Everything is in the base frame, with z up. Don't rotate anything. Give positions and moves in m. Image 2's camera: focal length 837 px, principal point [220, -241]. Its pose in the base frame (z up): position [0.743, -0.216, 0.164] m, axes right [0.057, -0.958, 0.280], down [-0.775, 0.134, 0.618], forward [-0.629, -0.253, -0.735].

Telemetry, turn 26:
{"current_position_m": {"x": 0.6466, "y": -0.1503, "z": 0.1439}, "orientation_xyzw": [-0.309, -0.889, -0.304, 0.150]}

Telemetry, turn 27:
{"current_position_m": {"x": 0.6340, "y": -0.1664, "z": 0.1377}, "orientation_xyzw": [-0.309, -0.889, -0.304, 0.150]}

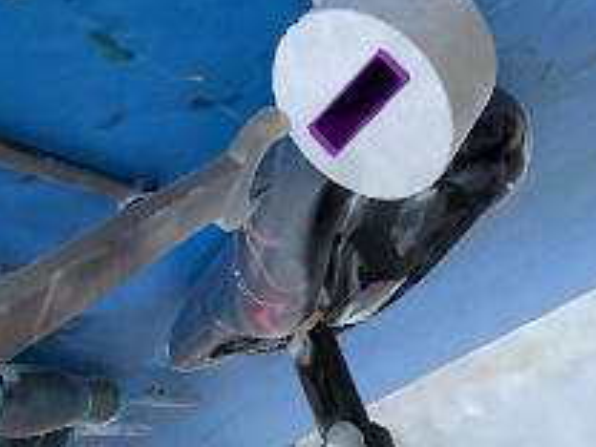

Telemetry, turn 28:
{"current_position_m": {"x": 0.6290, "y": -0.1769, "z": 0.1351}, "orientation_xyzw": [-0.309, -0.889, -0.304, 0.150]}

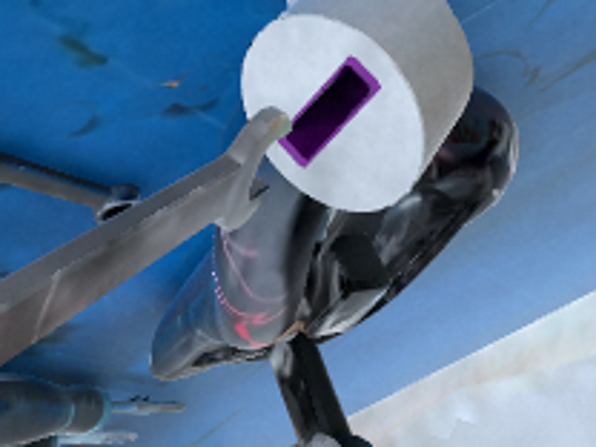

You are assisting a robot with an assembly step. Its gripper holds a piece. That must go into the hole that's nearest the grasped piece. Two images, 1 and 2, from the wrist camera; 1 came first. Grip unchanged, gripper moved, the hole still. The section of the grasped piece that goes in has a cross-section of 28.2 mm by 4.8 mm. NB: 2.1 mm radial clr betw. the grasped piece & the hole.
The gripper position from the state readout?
{"x": 0.6290, "y": -0.1769, "z": 0.1351}
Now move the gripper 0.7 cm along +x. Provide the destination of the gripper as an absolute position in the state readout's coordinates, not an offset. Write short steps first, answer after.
Now at {"x": 0.6290, "y": -0.1769, "z": 0.1351}
Move by {"x": 0.0070, "y": 0.0000, "z": 0.0000}
x: 0.6290 + 0.0070 = 0.6360
y: -0.1769 + 0.0000 = -0.1769
z: 0.1351 + 0.0000 = 0.1351
=> {"x": 0.6360, "y": -0.1769, "z": 0.1351}
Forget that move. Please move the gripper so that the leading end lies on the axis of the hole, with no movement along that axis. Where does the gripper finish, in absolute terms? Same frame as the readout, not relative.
{"x": 0.6337, "y": -0.1807, "z": 0.1372}
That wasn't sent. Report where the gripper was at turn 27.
{"x": 0.6340, "y": -0.1664, "z": 0.1377}
